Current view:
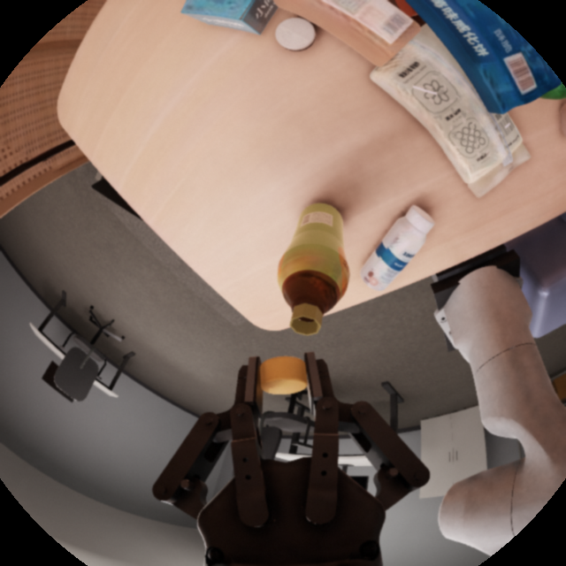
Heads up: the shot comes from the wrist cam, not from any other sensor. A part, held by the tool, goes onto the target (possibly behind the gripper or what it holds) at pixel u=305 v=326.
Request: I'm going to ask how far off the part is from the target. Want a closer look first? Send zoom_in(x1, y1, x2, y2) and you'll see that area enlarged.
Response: zoom_in(230, 270, 380, 420)
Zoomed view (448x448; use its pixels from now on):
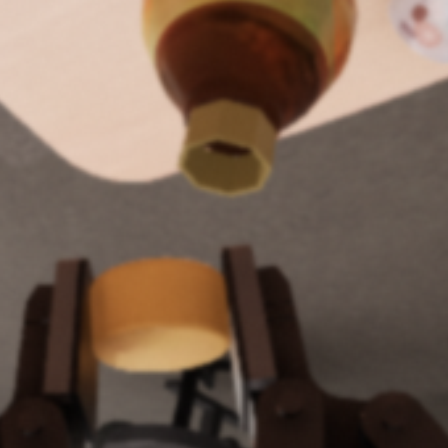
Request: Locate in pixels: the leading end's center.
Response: (157, 286)
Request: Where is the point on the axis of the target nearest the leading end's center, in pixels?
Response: (198, 301)
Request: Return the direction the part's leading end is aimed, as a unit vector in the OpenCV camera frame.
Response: [-0.06, -0.70, 0.71]
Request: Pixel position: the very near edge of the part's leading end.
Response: (162, 255)
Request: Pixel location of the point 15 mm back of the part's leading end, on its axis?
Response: (161, 346)
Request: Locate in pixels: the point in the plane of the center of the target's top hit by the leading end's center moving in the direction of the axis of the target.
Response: (188, 152)
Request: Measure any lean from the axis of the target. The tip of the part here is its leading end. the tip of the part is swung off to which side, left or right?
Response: left
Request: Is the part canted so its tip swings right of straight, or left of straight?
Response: Left
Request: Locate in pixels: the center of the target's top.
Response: (224, 167)
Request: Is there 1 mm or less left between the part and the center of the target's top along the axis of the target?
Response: No
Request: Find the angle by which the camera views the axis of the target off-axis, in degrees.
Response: 52.7 degrees
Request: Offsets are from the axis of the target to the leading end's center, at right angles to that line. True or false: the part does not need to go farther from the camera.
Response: False
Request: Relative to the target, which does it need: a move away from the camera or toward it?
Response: away
